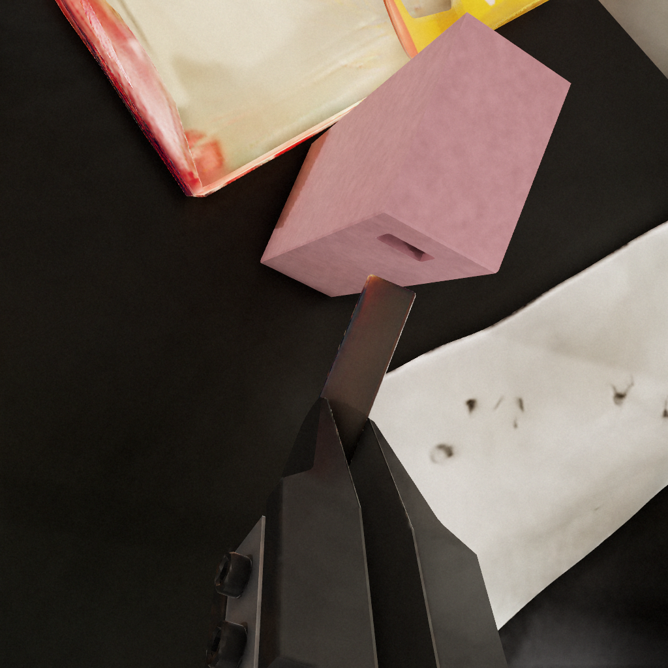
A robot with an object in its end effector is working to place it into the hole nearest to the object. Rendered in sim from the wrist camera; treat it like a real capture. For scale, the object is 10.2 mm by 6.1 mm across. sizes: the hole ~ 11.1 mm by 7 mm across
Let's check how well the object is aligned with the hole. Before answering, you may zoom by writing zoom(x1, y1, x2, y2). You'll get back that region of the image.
zoom(270, 200, 590, 520)
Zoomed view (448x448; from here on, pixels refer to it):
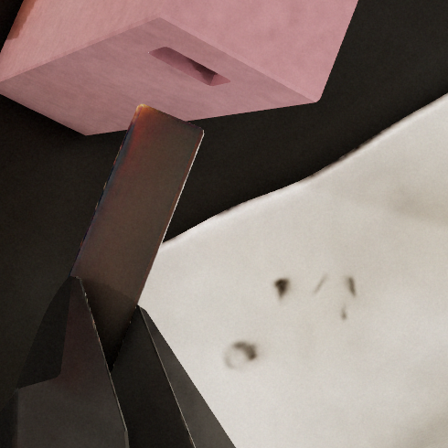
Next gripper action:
Tilt the object's rear end 6.6 deg away from the camera, pivoting on its leading end. Turn it 18.5 deg clockwise, as seen from its rear end. Move the object 3.2 mm toward the camera. Then guide it straight in.
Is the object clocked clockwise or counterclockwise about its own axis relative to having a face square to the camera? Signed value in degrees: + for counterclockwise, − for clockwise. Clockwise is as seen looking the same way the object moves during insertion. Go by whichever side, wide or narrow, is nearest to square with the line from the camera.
-2.7
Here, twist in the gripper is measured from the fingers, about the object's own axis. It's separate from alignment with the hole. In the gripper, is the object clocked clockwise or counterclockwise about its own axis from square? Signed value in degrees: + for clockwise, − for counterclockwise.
-18.7
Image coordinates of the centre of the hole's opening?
(189, 67)
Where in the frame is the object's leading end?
(169, 120)
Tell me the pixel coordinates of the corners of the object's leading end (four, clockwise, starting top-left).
(139, 100), (207, 128), (198, 140), (134, 113)
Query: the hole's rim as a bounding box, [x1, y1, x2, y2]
[146, 45, 233, 86]
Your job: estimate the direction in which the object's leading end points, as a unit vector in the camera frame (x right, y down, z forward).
[0.37, -0.90, 0.25]
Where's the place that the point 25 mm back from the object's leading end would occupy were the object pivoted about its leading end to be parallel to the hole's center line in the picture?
(103, 282)
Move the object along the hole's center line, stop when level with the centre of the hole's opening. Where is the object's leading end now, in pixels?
(188, 73)
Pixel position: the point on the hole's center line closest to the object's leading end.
(169, 115)
